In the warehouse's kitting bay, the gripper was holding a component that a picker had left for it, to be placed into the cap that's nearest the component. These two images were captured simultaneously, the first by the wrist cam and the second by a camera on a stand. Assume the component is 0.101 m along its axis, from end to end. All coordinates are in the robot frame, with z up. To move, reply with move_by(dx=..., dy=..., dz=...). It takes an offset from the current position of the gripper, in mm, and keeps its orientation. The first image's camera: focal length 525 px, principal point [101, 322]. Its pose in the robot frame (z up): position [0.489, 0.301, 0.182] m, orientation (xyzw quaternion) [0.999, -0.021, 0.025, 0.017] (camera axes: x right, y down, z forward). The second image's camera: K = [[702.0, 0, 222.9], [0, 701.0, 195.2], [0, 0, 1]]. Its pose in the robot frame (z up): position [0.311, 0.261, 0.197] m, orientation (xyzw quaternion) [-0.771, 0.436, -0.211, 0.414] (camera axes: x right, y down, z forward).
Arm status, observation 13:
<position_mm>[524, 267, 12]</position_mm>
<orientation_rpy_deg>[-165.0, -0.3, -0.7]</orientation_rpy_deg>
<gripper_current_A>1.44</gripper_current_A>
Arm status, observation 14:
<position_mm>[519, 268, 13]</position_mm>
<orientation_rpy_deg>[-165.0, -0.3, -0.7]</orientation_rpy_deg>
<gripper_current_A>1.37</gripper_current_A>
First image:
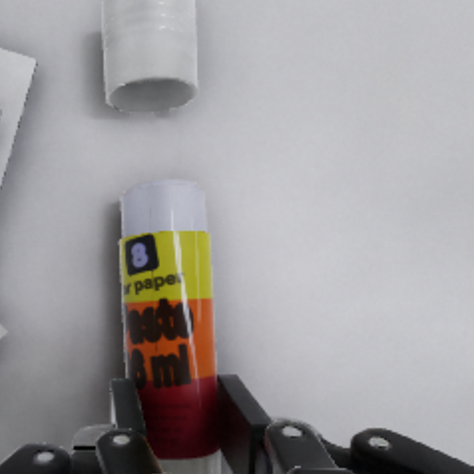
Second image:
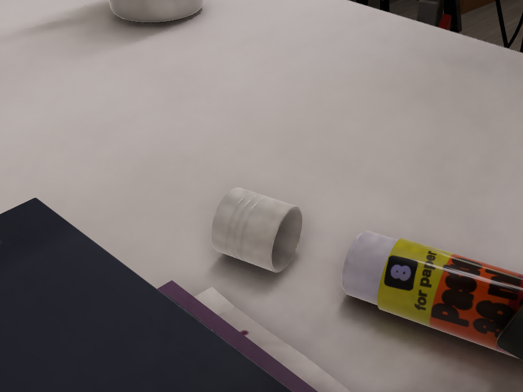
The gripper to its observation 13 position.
move_by(dx=5, dy=-1, dz=-1)
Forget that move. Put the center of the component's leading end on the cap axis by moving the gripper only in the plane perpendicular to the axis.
move_by(dx=-3, dy=0, dz=2)
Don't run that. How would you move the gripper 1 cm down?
move_by(dx=0, dy=0, dz=-10)
